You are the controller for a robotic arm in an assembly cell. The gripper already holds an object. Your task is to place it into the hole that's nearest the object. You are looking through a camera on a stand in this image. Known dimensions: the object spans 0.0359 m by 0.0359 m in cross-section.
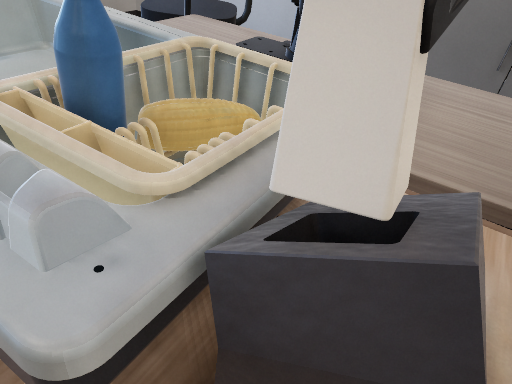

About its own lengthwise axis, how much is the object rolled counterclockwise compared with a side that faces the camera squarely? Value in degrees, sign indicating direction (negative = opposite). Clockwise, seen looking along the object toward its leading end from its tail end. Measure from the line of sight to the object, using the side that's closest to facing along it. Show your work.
Across its leading end, its midline runs from [290, 177] to [399, 204]
Square to the camera, that would run from [286, 180] to [400, 199]
So it's rolled about 14° clockwise
=> -14

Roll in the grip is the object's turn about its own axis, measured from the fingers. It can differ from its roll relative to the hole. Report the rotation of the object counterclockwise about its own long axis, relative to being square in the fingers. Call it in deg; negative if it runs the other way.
3

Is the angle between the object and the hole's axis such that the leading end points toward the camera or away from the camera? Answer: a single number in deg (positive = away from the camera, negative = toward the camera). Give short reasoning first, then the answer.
If it were straight, the object would be seen about 82° from end-on
It's seen about 69° from end-on
Its tail end leans 82 - 69 = 13° toward the camera, so its leading end points away from the camera
=> 13

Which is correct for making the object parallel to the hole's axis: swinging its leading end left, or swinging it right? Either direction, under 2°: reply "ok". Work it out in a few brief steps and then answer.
Leading end at [341, 189]
50 mm back along its center line: [371, 17]
If it were straight, that would be at [325, 27]
The difference has a component of 44.7 px right
At about 3.65 px/mm, that's 44.7 / 3.65 = 12.2 mm
Its tail end leans asin(12.2 / 50) = 14° that way, so its leading end points left
=> Right
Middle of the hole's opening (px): [344, 225]
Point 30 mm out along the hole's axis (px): [335, 132]
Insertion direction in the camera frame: [0.13, 0.99, 0.11]
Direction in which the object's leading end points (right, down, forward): [-0.07, 0.92, 0.39]
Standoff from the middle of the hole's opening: 11.6 mm
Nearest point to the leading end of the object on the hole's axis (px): [341, 189]
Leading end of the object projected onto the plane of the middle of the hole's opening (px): [345, 225]
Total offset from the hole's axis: 0.3 mm
